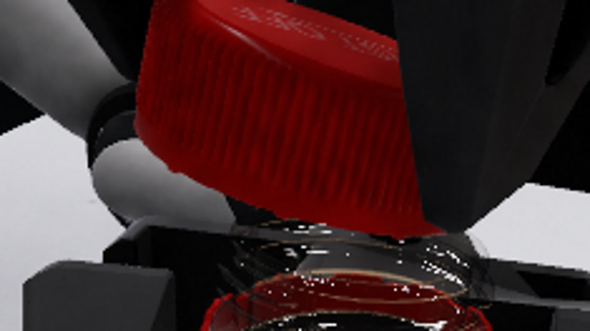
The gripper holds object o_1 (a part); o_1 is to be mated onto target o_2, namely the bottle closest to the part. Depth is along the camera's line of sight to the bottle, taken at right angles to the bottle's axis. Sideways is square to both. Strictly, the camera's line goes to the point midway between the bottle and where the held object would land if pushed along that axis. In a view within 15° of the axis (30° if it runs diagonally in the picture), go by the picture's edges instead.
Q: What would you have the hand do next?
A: Tilt the part's upper end 8.6° left, pivoting on its leading end. Move the part 4.7 mm right and 0.7 mm to the far side. Then guide it straight on.
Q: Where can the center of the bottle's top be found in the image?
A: (369, 237)
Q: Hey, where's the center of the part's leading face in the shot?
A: (323, 170)
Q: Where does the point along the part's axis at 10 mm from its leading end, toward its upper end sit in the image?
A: (348, 71)
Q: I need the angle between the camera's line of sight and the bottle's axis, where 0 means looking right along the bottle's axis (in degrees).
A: 68.3
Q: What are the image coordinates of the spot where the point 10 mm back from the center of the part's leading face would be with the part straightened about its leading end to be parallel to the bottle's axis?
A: (330, 66)
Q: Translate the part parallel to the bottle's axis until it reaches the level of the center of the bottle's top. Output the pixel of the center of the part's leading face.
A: (319, 234)
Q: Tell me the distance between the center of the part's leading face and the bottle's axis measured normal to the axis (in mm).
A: 4.8
